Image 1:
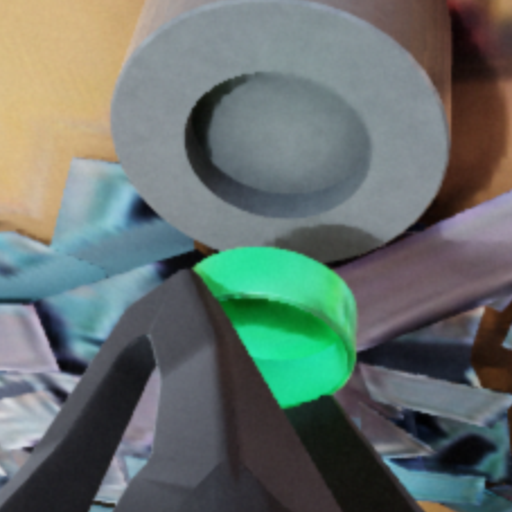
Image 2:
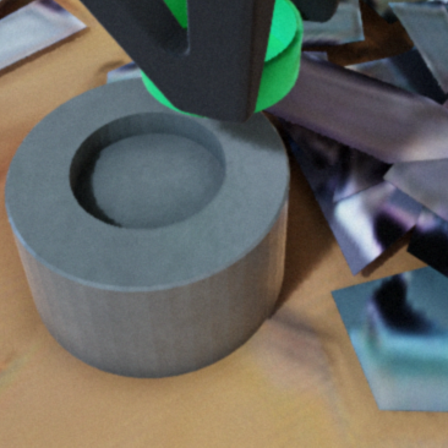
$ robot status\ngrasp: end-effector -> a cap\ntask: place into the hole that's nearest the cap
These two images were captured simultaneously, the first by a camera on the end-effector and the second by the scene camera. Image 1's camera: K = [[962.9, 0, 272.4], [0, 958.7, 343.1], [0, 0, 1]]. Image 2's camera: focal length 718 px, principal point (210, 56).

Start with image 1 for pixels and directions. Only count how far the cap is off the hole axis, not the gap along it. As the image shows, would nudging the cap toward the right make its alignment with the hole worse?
Yes

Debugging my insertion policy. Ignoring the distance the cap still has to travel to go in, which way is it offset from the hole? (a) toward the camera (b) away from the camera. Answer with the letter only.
b

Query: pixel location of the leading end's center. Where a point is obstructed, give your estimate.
(268, 303)

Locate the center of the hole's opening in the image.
(277, 151)

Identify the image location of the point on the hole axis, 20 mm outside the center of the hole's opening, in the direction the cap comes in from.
(261, 236)

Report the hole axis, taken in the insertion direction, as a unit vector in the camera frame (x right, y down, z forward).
[0.12, -0.78, 0.61]

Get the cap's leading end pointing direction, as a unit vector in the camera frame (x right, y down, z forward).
[0.12, -0.78, 0.61]

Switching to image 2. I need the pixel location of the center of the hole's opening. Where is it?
(148, 165)

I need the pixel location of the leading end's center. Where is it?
(219, 69)

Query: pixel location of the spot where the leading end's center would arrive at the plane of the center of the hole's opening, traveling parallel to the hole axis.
(221, 143)

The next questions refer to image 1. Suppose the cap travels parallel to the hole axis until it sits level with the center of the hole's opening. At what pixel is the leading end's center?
(282, 219)

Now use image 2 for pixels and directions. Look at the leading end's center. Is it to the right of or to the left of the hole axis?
right

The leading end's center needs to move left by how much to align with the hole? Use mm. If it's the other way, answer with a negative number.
15.1
